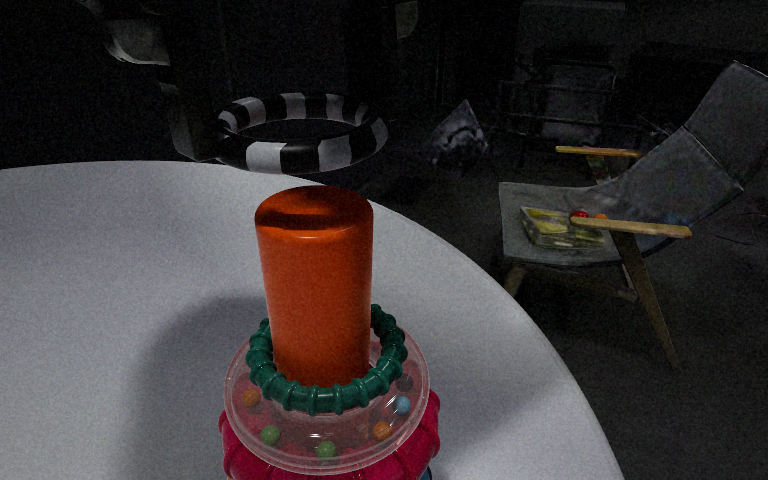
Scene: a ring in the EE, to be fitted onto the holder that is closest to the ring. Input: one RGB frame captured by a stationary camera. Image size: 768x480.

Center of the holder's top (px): (314, 206)
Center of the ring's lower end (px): (297, 142)
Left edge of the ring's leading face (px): (208, 146)
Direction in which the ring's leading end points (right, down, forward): [-0.01, 0.86, 0.52]
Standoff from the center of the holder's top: 20 mm
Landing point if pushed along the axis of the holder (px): (301, 196)

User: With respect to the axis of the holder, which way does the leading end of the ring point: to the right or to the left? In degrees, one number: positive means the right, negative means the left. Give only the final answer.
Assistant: 0

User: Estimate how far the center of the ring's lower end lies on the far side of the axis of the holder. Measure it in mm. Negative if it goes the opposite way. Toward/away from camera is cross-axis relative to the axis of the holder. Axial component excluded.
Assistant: 8

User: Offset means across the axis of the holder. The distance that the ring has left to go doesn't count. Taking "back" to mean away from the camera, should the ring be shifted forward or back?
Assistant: forward
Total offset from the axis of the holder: 9 mm
